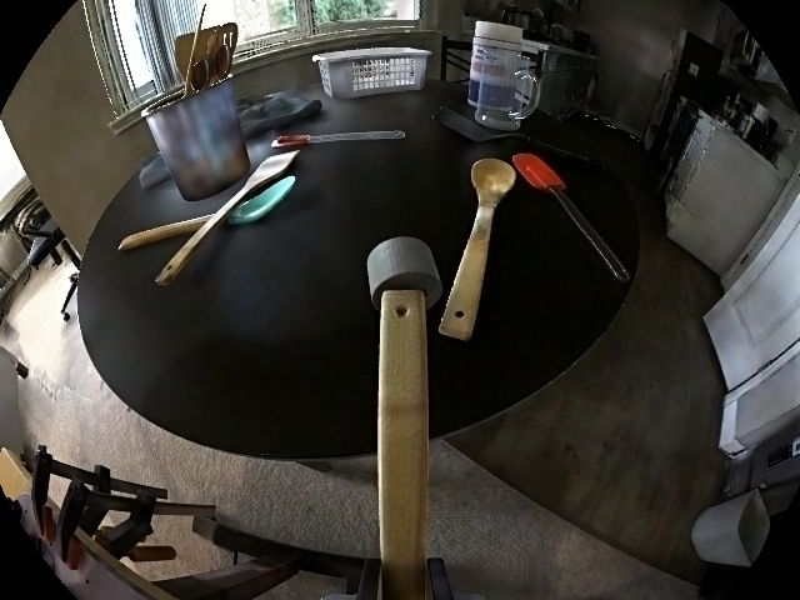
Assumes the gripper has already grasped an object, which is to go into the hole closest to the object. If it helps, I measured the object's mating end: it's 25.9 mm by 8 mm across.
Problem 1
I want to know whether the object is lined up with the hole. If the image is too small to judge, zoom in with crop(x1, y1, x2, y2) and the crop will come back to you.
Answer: crop(320, 240, 550, 470)
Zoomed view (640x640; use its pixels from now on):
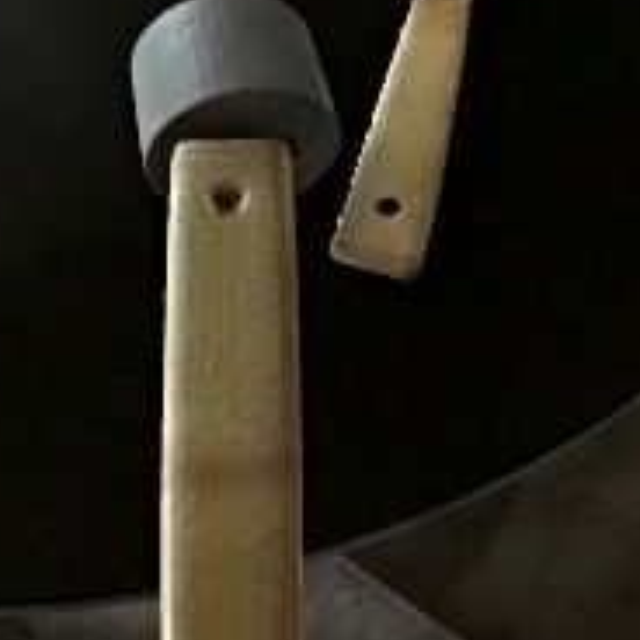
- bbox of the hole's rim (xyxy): [183, 133, 301, 179]
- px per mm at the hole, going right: 4.2
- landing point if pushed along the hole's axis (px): [226, 124]
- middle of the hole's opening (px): [244, 157]
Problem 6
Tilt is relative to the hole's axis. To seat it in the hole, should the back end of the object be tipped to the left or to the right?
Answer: right
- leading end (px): [231, 146]
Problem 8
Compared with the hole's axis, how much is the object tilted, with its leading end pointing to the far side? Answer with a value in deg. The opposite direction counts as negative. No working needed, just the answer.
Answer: 2
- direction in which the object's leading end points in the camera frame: [0.01, -0.80, 0.61]
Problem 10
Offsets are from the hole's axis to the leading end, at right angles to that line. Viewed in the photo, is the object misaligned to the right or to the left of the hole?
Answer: Left
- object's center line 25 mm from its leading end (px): [230, 243]
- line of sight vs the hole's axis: 53°
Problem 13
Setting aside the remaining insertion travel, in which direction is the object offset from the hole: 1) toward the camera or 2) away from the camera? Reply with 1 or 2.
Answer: 1
